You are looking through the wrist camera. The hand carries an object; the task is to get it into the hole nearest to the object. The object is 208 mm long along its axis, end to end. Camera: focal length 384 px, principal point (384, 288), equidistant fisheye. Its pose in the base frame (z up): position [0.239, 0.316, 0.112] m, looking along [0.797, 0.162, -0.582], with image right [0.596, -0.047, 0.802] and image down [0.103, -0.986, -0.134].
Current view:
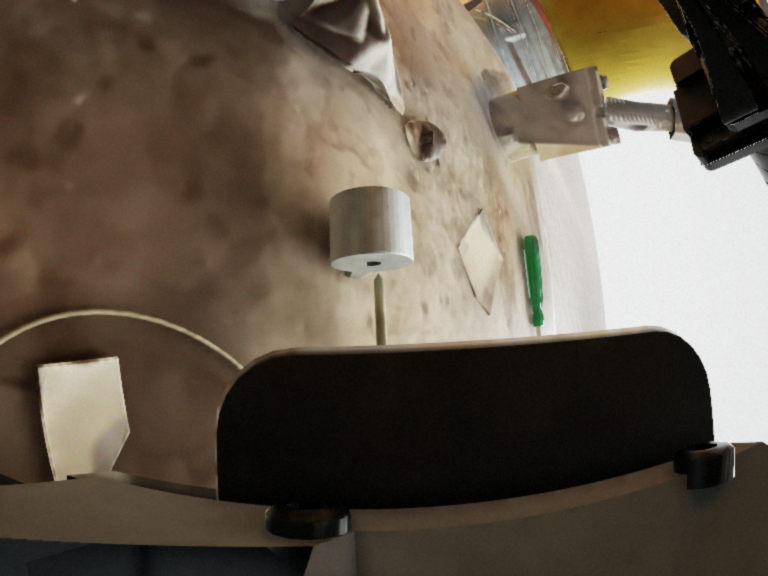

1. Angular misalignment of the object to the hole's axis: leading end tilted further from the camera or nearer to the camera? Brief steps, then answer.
If it were straight, the object would be seen about 78° from end-on
It's seen about 71° from end-on
Its rear end leans 78 - 71 = 7° nearer to the camera, so its leading end points further from the camera
Final answer: further
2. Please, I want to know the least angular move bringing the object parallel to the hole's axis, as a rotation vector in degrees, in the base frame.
[5, 0, 6]
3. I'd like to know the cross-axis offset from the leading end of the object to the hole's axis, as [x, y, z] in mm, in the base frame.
[-1.5, 0.0, -1.7]
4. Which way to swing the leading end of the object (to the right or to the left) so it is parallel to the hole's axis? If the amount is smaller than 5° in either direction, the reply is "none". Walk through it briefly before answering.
Leading end at (378, 272)
20 mm back along its center line: (381, 325)
If it were straight, that would be at (381, 326)
The difference has a component of 0.0 px to the right
At about 2.77 px/mm, that's 0.0 / 2.77 = 0.0 mm
Its rear end leans asin(0.0 / 20) = 0° that way
Final answer: none
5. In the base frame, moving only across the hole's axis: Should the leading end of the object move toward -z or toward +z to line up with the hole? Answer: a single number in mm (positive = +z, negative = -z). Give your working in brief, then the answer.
Move to the right ≈ -2.3 mm, along [0.61, 0.00, 0.80]
Move further from the camera ≈ -0.2 mm, along [0.80, 0.00, -0.61]
z: -2.3 × 0.8 + -0.2 × -0.61 = -1.7 mm
Final answer: -1.7
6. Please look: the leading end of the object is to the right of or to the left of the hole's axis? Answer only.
right
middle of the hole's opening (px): (371, 263)
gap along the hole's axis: 3.6 mm
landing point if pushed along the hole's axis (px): (378, 263)
